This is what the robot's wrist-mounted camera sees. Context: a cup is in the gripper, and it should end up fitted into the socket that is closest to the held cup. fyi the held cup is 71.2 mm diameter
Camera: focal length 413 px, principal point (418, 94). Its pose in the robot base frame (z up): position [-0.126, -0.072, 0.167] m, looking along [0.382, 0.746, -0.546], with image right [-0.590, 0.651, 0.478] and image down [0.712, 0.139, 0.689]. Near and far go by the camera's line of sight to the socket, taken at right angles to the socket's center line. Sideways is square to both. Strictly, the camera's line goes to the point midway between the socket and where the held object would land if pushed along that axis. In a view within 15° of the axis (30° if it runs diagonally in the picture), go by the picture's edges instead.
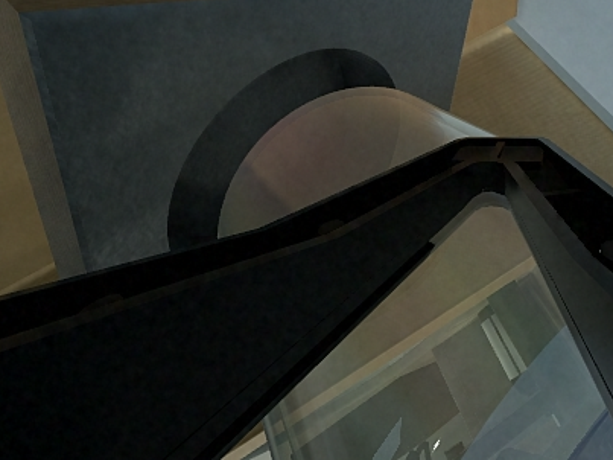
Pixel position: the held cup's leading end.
(360, 214)

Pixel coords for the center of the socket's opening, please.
(310, 174)

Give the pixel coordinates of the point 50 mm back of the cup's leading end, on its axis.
(473, 341)

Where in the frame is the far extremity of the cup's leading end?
(429, 274)

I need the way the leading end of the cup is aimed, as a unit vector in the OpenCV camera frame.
[-0.51, -0.20, 0.84]

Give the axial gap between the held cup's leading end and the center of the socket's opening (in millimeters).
18.1 mm

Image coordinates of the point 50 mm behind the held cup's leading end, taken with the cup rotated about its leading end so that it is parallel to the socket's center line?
(523, 339)

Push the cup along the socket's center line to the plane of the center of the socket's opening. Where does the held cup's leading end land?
(318, 181)

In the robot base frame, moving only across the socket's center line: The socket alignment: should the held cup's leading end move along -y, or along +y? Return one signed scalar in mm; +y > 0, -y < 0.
-4.4

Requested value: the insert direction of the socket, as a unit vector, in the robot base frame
[0.38, -0.16, -0.91]

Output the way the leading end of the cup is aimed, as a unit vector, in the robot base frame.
[0.48, 0.27, -0.84]

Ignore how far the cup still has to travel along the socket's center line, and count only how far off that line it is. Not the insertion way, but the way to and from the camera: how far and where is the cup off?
5.3 mm too far from the camera

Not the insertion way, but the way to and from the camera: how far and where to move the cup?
5.3 mm closer to the camera

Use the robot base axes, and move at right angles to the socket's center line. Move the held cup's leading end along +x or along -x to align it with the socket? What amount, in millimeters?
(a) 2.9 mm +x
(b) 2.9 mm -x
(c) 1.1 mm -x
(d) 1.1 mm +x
b

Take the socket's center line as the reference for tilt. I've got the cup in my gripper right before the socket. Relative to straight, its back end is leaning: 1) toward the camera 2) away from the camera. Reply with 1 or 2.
1

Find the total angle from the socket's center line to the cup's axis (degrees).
25.3°
